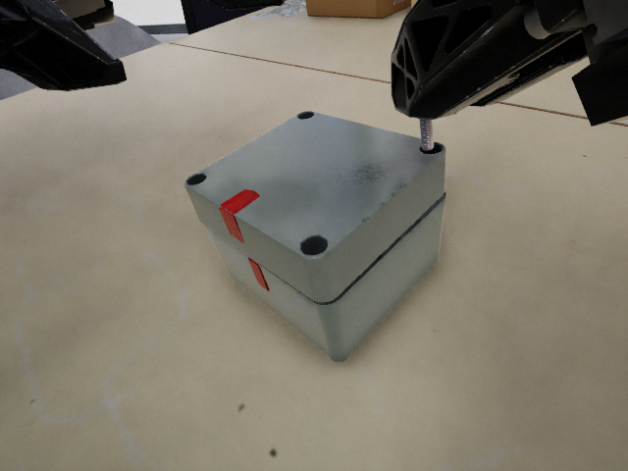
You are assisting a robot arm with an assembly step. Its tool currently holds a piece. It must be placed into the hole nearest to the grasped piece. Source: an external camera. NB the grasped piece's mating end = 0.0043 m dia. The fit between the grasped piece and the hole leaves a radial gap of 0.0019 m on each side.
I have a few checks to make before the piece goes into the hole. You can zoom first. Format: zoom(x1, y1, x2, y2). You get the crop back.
zoom(380, 100, 480, 200)
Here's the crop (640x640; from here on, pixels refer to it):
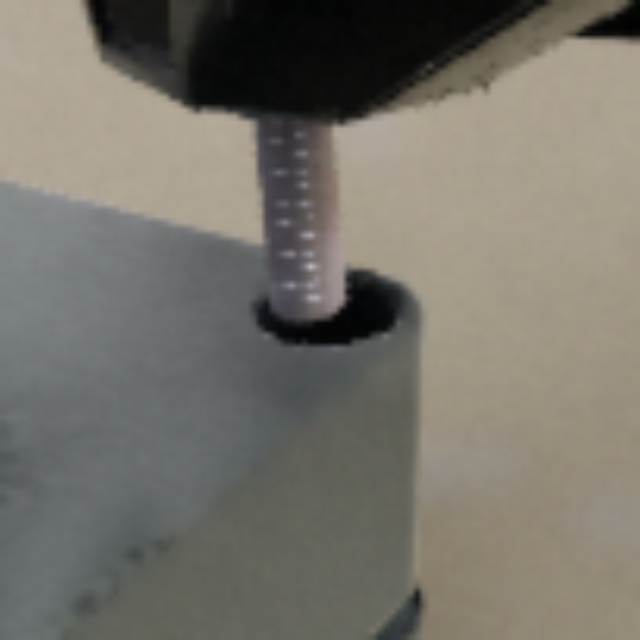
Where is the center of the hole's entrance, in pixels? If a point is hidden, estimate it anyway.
[326, 307]
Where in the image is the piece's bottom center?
[309, 312]
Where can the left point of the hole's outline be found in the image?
[253, 308]
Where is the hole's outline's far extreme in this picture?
[328, 271]
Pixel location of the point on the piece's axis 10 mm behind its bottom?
[294, 135]
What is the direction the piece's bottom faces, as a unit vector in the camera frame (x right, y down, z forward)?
[0.23, 0.85, 0.48]
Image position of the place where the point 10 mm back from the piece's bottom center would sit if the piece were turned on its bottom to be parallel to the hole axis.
[317, 145]
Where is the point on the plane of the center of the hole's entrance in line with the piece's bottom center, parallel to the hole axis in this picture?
[308, 347]
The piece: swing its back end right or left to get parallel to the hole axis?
right
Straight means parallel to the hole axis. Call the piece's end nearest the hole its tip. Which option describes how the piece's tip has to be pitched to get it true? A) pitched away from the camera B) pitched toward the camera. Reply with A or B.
A
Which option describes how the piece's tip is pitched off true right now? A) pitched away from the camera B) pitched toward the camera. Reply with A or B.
B
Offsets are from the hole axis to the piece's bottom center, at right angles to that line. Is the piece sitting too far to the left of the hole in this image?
Yes
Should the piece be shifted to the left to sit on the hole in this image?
No
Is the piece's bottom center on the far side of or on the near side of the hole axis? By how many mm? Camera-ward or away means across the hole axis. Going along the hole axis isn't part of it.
4.5 mm to the near side
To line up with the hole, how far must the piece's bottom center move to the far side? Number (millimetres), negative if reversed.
4.5
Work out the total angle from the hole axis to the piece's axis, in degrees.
12.7
